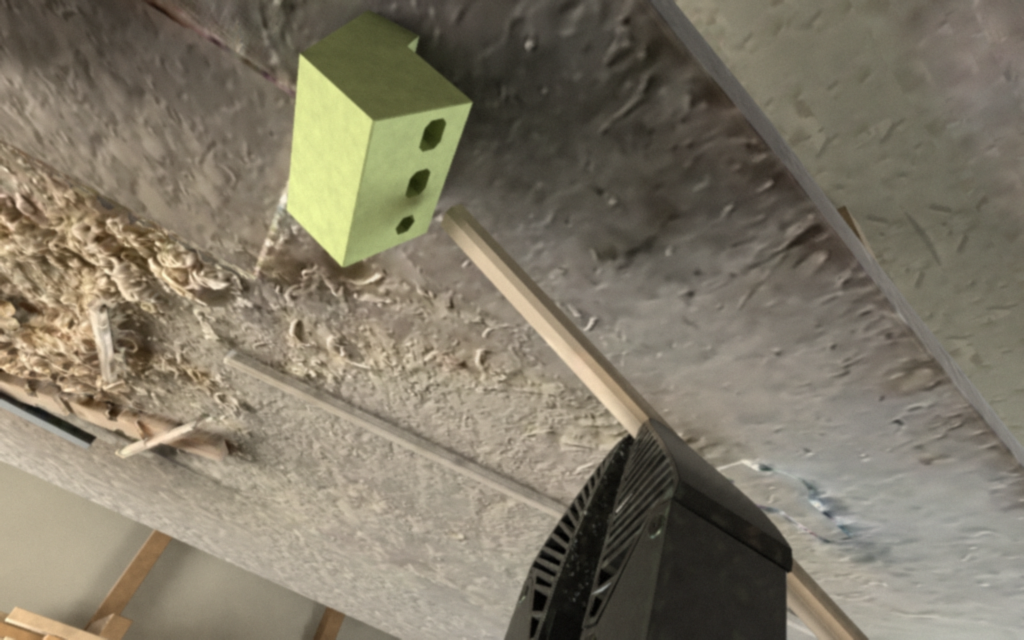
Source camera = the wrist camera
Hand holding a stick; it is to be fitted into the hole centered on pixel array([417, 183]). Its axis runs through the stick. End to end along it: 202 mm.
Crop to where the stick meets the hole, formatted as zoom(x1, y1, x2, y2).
zoom(370, 130, 550, 310)
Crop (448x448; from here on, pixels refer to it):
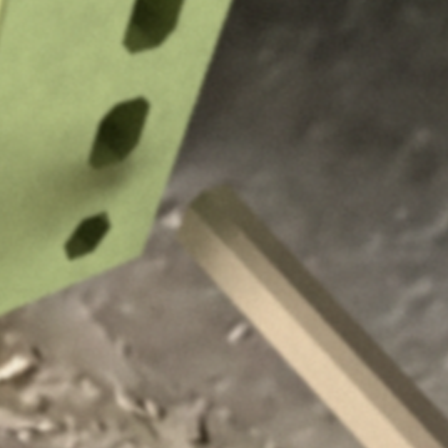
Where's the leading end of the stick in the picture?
x=203, y=214
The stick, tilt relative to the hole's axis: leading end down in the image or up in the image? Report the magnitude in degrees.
Up, 4°
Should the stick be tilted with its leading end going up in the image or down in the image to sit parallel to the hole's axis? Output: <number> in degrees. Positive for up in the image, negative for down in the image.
-4
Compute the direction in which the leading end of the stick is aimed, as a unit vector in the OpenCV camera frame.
[-0.65, -0.72, 0.24]
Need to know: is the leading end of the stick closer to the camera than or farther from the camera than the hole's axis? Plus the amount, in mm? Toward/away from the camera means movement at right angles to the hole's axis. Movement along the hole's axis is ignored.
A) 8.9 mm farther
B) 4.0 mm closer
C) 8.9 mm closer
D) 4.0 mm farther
A
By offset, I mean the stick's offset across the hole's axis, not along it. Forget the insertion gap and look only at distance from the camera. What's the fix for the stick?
Move it toward the camera.
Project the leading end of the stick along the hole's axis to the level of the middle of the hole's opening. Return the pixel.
x=141, y=156
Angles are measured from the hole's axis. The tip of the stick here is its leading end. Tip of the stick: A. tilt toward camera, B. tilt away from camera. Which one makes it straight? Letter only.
A
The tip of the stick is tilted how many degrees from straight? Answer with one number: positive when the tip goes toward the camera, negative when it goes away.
-2°
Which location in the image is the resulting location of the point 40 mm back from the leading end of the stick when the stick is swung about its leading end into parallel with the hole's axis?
x=405, y=401
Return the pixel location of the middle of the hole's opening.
x=119, y=133
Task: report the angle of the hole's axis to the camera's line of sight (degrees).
60°
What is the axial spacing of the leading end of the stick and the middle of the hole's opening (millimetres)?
13.1 mm
